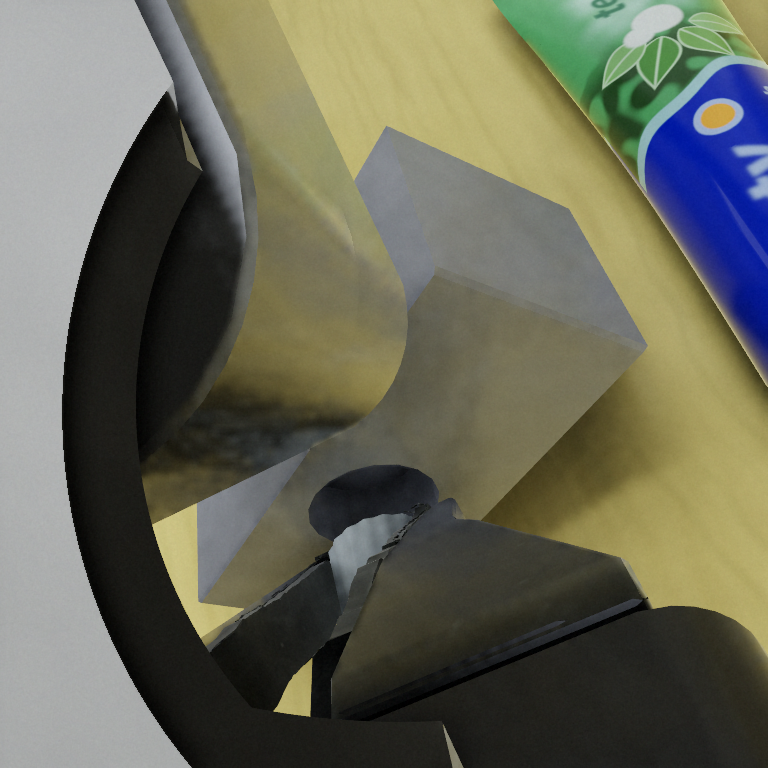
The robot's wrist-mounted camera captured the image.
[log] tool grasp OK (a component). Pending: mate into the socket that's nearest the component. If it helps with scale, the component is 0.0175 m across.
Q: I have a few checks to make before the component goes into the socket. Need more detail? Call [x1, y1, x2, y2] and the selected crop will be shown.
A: [260, 390, 490, 620]
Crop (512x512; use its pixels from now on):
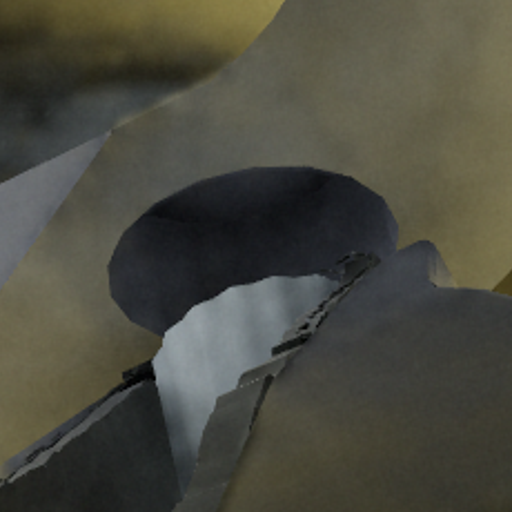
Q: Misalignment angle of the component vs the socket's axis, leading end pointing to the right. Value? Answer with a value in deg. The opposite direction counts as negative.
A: -1
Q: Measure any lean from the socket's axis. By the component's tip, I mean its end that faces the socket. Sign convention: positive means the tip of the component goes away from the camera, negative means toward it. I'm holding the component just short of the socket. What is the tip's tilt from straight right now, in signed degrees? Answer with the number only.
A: 3
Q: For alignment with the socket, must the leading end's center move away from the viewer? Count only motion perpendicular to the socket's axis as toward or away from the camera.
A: no
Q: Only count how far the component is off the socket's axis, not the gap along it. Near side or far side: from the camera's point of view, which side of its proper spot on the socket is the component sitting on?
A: Far side
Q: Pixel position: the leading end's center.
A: (274, 350)
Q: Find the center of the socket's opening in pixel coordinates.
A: (254, 261)
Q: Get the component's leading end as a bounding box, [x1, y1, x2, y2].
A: [152, 270, 393, 423]
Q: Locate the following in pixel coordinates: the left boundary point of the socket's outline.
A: (108, 290)
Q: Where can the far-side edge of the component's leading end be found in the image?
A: (288, 419)
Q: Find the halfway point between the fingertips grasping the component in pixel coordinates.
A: (299, 386)
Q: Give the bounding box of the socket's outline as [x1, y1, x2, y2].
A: [109, 166, 397, 346]
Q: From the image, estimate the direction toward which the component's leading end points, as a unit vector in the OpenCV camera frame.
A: [-0.17, -0.66, 0.73]
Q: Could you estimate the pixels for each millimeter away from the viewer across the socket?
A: 8.4
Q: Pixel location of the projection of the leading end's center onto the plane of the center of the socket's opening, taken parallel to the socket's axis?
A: (263, 297)
